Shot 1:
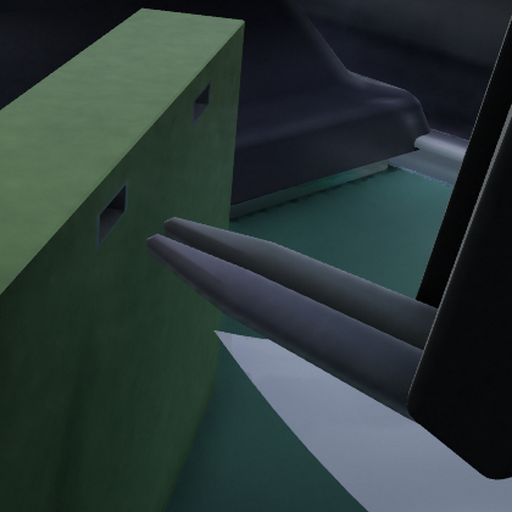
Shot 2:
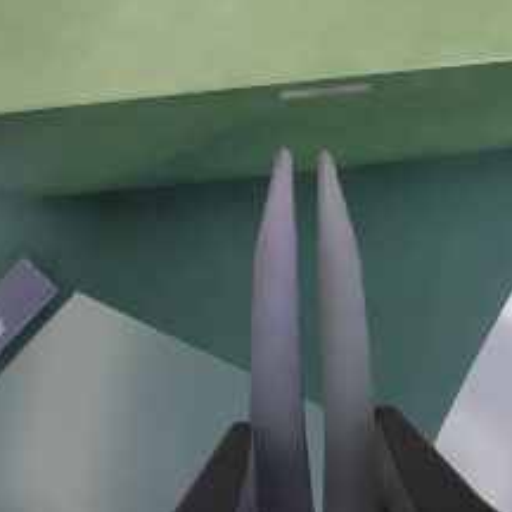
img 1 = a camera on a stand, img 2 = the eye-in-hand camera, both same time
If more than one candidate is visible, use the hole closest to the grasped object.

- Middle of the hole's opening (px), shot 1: [112, 213]
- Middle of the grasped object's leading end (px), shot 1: [152, 231]
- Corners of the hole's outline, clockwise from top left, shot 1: [125, 183], [124, 211], [98, 244], [99, 215]
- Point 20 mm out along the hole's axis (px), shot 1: [249, 234]
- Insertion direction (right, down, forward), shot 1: [-0.97, -0.13, 0.18]
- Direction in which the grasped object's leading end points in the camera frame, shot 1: [-0.90, -0.41, 0.15]
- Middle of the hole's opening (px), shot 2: [326, 91]
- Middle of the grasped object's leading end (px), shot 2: [303, 146]
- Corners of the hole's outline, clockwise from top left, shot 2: [280, 92], [373, 82], [370, 90], [281, 99]
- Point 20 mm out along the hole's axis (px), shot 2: [344, 241]
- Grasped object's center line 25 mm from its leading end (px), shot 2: [309, 326]
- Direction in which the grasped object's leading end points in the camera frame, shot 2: [-0.03, -1.00, -0.08]
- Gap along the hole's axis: 7.1 mm
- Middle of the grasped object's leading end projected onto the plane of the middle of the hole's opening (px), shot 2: [297, 94]
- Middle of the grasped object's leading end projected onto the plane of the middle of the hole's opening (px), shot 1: [104, 223]
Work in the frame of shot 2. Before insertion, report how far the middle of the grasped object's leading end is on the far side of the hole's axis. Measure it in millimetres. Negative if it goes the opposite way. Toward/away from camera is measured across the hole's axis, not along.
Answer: -0.2
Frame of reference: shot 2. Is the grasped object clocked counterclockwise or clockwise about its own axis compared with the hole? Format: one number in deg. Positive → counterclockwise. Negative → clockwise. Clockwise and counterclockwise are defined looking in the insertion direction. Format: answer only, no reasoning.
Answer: 8
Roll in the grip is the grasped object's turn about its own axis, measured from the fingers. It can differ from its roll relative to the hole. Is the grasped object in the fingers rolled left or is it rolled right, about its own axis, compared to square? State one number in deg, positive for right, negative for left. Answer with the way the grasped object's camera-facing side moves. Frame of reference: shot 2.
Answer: -7
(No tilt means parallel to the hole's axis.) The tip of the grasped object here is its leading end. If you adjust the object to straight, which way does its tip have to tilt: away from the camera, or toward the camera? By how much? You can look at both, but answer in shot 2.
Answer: Away from the camera, 16 degrees
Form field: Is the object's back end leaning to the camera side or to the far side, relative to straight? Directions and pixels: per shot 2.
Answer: The back end leans 16° to the far side.
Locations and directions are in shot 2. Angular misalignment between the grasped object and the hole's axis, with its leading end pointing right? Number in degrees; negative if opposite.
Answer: 5
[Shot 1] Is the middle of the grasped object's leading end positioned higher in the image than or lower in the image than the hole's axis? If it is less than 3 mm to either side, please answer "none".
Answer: none
